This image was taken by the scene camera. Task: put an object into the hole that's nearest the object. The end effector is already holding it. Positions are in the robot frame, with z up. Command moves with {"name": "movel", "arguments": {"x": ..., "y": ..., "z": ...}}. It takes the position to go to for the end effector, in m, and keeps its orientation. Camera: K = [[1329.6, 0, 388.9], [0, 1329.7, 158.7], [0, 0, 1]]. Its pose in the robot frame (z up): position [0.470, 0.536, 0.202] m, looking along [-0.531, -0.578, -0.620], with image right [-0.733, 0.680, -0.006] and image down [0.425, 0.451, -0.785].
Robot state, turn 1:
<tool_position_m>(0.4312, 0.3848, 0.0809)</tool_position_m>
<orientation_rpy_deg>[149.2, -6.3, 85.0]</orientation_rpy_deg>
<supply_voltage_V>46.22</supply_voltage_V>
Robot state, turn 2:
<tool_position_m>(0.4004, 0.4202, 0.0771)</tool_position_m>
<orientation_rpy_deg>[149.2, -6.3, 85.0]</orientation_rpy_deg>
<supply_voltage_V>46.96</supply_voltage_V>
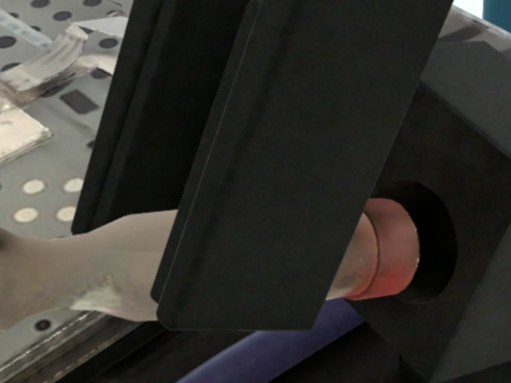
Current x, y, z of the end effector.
(0.4004, 0.4202, 0.0771)
